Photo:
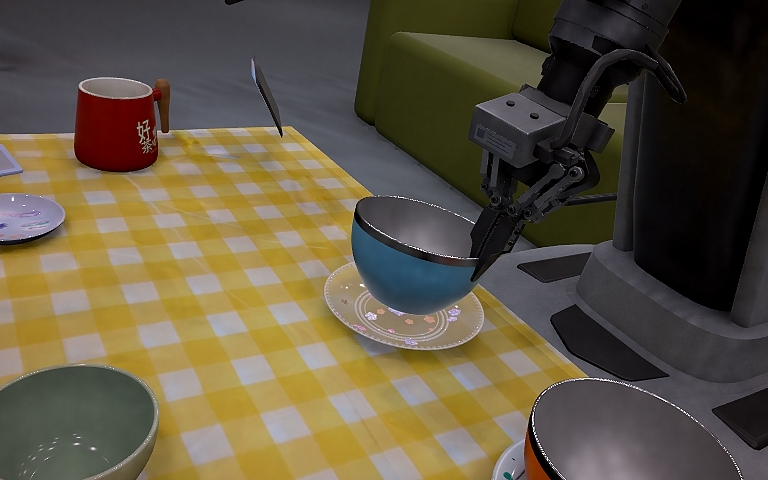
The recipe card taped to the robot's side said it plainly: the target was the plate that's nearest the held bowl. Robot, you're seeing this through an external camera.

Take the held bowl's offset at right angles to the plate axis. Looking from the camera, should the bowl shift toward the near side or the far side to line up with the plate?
Far side
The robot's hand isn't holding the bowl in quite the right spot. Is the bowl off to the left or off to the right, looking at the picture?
It's off to the left.
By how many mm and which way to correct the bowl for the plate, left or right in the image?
1.5 mm right
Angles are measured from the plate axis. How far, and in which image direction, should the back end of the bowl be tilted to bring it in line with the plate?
5° to the left
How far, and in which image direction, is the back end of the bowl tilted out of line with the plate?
5° to the right
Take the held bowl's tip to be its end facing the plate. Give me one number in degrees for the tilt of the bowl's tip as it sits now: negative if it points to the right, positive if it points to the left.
+5°
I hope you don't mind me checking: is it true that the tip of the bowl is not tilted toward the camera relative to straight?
No
